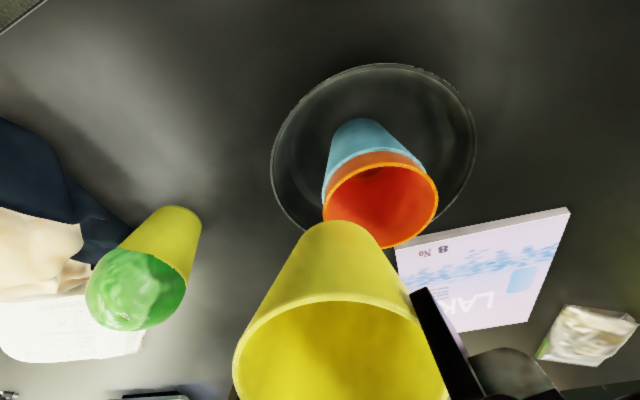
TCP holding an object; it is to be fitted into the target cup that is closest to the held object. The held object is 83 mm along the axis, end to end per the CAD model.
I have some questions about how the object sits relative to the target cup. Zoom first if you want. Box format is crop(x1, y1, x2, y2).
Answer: crop(170, 50, 520, 400)
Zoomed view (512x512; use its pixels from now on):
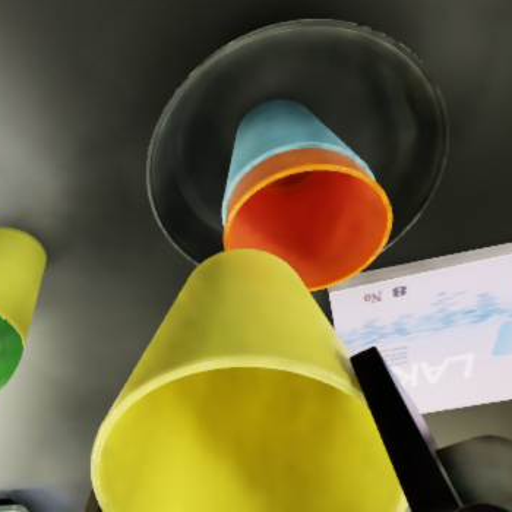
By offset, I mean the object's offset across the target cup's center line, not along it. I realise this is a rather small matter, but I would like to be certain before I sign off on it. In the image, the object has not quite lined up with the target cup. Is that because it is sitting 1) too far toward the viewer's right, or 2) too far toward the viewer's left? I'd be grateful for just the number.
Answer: 2
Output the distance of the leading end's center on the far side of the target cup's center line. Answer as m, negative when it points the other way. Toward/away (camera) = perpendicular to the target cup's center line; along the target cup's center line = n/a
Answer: 0.0111
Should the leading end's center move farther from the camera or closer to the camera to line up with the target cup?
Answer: Closer
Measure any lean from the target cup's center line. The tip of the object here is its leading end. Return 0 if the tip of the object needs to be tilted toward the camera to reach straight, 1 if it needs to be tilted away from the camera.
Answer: 0
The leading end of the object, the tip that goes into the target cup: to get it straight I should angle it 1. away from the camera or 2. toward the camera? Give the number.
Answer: 2
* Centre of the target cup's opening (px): (306, 238)
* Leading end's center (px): (243, 302)
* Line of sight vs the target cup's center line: 43.2°
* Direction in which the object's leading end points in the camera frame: [0.05, -0.34, 0.94]
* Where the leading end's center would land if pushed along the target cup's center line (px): (240, 266)
